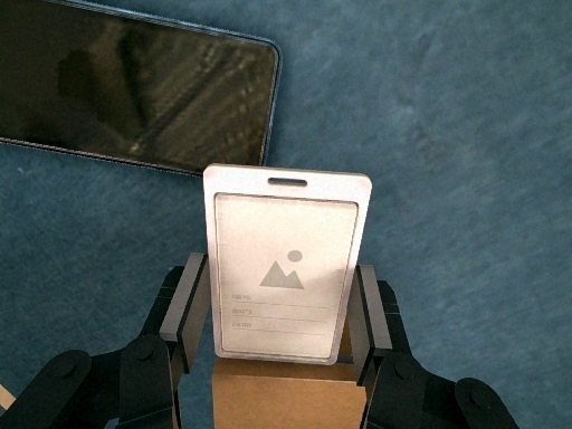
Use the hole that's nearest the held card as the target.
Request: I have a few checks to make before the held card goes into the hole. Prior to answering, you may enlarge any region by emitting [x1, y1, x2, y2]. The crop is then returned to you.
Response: [150, 119, 460, 429]
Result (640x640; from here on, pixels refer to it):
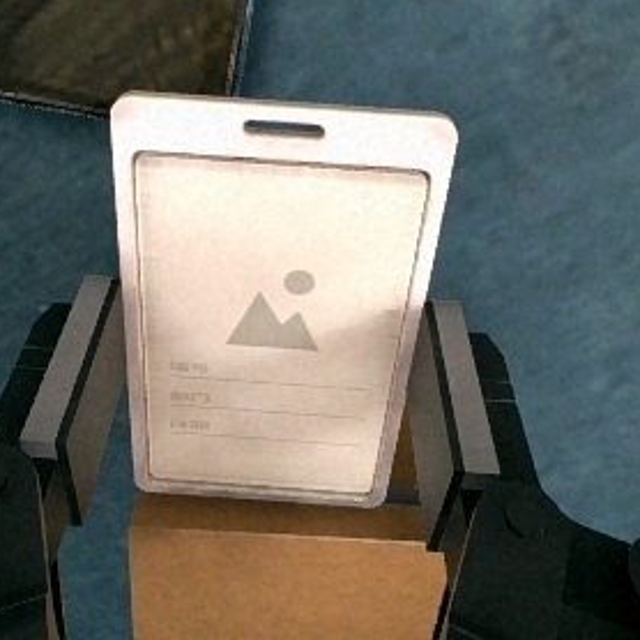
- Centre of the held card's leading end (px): [259, 492]
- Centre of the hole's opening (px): [310, 491]
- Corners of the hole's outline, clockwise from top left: [190, 476], [431, 489], [435, 506], [186, 493]
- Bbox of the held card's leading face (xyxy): [138, 476, 379, 510]
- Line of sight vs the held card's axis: 37 deg
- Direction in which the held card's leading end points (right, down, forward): [-0.06, 0.87, 0.50]
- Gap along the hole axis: 1.7 mm
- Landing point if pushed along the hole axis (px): [259, 498]
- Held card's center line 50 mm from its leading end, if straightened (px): [266, 295]
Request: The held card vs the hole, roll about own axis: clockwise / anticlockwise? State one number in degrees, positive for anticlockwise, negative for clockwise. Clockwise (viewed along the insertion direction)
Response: 0
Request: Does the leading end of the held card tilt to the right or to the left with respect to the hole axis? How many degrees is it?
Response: Left, 2 deg
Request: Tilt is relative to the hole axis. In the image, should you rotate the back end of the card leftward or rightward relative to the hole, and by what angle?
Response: Leftward, 2°
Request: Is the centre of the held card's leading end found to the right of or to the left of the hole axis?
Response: Left
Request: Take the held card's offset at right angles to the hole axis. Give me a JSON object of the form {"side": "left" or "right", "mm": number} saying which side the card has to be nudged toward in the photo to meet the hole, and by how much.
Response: {"side": "right", "mm": 11.5}
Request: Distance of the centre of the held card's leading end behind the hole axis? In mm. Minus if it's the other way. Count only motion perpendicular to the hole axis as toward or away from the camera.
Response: -3.3
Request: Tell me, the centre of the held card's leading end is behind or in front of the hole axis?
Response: In front
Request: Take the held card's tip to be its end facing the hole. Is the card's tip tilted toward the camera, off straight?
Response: No.
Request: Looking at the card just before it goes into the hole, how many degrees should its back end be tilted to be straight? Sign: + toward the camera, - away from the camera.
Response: -9°
